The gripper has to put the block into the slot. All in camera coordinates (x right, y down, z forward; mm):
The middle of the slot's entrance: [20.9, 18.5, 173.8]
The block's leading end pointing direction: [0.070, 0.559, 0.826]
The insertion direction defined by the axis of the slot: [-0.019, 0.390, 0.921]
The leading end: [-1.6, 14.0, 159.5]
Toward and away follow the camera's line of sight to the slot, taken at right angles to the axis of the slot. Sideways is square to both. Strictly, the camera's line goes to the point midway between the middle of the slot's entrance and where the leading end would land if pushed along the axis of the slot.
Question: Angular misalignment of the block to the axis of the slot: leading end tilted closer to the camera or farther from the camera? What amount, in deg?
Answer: 10 degrees closer
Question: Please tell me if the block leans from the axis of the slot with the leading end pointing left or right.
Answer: Right
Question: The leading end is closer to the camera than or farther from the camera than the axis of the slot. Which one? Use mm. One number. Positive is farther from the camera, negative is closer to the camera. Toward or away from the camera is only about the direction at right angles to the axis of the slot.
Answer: -7.0
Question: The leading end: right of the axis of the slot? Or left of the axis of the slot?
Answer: Left
